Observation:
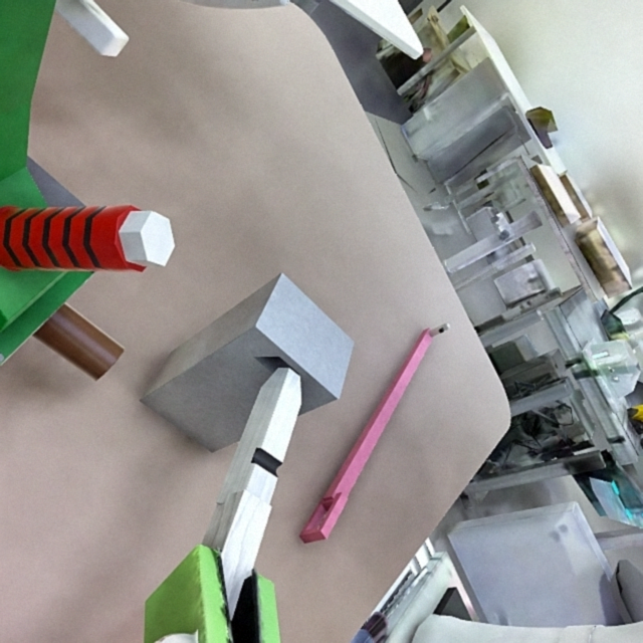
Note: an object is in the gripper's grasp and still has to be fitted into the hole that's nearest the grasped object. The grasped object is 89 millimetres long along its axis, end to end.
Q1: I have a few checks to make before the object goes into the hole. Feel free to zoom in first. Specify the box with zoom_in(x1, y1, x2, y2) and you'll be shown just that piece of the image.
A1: zoom_in(190, 340, 390, 540)
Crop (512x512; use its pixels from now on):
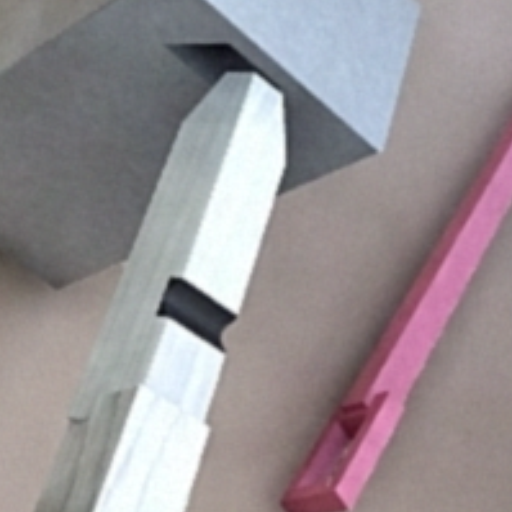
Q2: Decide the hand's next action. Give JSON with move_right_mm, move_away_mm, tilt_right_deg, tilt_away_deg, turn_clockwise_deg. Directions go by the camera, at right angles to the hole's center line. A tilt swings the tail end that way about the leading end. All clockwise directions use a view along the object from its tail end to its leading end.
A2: {"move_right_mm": -5.8, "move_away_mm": 1.8, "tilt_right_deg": -1, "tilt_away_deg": -3, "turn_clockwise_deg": 0}
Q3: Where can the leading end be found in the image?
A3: (255, 82)
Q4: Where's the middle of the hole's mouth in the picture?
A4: (222, 67)
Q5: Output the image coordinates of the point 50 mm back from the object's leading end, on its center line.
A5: (151, 374)
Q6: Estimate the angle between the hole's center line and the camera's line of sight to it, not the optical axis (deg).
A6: 50.5°
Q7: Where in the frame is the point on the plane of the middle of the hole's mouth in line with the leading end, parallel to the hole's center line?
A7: (258, 73)
